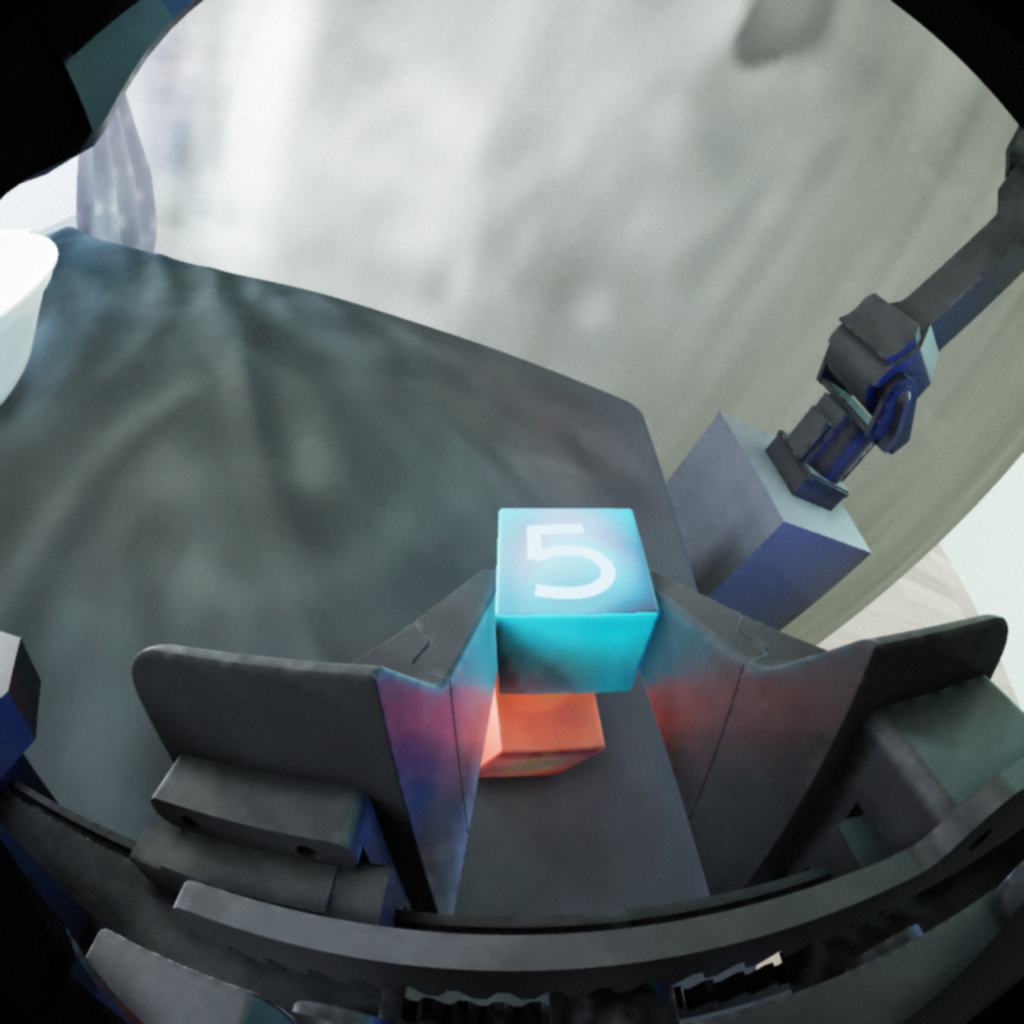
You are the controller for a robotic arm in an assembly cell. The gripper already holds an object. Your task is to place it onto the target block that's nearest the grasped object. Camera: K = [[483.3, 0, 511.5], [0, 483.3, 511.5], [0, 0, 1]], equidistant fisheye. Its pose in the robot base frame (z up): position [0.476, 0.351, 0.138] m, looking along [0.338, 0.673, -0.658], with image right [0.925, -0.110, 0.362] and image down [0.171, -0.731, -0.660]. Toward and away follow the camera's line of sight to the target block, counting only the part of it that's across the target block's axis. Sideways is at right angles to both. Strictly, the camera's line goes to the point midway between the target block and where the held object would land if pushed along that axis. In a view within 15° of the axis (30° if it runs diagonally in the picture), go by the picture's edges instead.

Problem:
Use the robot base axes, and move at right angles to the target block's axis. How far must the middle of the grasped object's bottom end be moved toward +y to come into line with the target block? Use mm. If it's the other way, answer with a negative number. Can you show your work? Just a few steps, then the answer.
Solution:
Move to the right ≈ 8.1 mm, along [0.65, -0.76, 0.00]
Move further from the camera ≈ -3.5 mm, along [0.76, 0.65, 0.00]
y: 8.1 × -0.76 + -3.5 × 0.65 = -8.4 mm
Answer: -8.4

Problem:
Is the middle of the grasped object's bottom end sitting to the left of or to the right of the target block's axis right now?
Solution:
left

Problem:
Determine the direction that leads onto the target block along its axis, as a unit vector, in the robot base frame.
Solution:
[0.00, 0.00, -1.00]

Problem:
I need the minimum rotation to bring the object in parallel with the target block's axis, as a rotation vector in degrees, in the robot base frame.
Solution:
[7, 21, 0]

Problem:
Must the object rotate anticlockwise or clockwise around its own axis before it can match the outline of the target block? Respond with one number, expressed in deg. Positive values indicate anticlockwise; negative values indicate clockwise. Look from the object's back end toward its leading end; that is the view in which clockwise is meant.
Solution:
8

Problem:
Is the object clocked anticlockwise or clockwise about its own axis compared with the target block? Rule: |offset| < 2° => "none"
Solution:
clockwise

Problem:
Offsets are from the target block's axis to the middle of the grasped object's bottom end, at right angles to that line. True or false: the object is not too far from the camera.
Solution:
False

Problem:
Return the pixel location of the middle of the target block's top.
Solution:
[548, 697]

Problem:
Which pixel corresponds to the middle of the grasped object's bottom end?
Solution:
[561, 640]

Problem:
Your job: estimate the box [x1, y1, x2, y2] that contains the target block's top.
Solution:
[488, 643, 607, 753]

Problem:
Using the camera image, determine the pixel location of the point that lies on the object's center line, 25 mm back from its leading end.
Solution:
[570, 571]

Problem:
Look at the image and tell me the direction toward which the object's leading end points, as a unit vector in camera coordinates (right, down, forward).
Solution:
[0.00, 0.76, 0.65]

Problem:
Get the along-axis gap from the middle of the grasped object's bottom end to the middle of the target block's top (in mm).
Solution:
16.3 mm

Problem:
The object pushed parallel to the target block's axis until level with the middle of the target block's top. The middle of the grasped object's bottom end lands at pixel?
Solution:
[535, 668]
